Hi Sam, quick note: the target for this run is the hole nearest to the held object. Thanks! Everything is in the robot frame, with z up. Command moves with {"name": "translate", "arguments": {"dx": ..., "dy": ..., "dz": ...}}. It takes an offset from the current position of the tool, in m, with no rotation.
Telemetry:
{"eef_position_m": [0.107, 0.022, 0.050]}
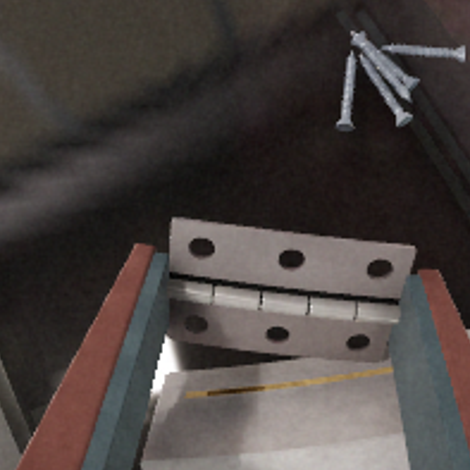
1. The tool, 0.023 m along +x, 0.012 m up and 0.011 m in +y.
{"name": "translate", "arguments": {"dx": 0.023, "dy": 0.011, "dz": 0.012}}
